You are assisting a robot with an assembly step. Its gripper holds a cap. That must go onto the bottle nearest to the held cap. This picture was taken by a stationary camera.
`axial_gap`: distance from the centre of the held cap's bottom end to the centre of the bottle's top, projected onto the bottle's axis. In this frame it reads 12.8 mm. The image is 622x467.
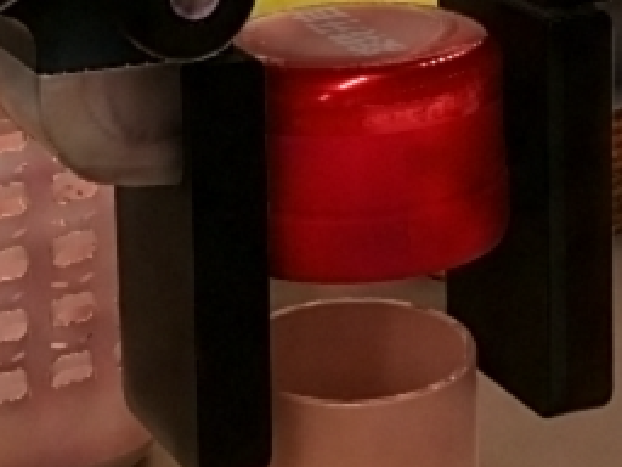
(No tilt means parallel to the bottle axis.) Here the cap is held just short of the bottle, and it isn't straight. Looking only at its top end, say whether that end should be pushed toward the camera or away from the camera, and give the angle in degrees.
Toward the camera, 4°

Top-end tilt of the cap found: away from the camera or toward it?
The top end is tilted 4° away from the camera.

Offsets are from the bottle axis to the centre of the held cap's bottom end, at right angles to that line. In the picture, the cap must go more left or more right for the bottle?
More left

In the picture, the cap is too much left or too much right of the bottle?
Too much right

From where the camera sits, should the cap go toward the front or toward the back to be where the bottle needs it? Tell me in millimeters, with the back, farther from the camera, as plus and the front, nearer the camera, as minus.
+2 mm

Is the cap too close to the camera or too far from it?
Too close

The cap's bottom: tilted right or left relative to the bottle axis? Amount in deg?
2° right

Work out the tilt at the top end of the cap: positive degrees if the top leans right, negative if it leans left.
-2°

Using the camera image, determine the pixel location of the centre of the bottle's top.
(353, 347)

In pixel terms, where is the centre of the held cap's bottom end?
(357, 232)

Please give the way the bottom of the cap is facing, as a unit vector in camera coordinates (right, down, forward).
[0.07, 0.95, 0.31]

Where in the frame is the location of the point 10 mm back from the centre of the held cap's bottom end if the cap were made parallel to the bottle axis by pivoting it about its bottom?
(355, 131)

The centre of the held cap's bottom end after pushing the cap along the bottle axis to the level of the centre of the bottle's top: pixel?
(360, 357)

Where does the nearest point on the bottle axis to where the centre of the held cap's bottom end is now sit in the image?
(350, 223)

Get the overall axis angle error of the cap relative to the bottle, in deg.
4
